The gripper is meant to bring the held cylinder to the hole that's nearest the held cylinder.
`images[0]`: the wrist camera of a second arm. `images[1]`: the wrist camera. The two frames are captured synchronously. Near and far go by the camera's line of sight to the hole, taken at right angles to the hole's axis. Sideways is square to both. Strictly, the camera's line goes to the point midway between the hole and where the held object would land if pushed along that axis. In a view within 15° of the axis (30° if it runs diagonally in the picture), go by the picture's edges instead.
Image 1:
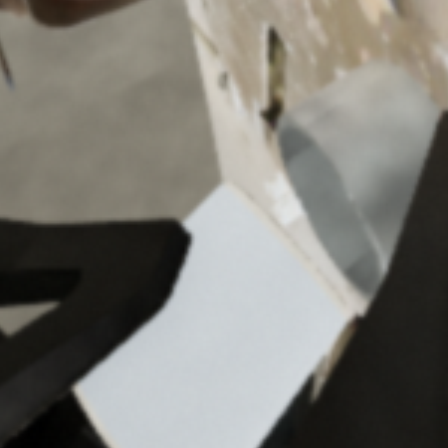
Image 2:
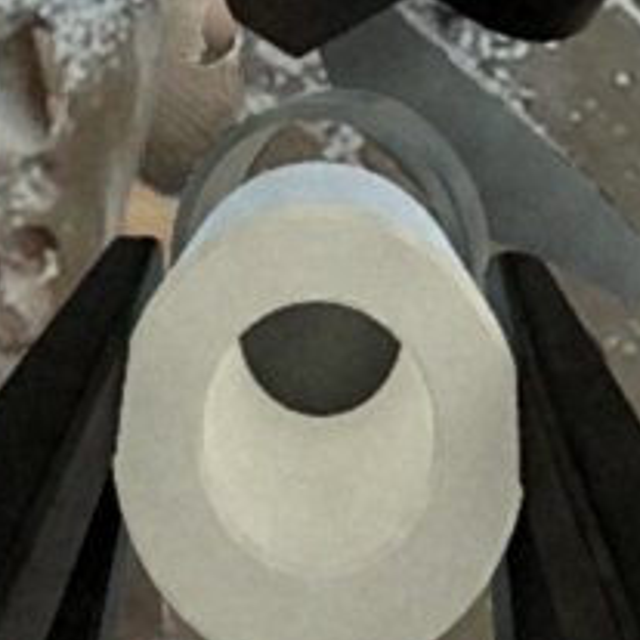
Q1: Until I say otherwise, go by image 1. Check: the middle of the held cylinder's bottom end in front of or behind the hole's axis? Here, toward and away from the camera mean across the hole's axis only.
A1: behind
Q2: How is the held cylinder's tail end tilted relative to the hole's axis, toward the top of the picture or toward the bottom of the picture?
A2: down
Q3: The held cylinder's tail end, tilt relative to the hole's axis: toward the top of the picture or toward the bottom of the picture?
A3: down
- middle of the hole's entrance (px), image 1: (326, 207)
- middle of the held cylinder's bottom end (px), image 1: (287, 244)
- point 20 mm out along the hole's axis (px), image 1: (227, 283)
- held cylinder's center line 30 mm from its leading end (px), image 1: (144, 413)
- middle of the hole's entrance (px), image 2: (313, 265)
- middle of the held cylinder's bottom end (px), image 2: (320, 319)
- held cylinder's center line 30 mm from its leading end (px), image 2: (318, 421)
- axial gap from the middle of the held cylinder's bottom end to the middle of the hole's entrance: 8.1 mm
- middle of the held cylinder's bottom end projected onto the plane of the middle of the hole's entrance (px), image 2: (337, 299)
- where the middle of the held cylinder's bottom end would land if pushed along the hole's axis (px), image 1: (324, 216)
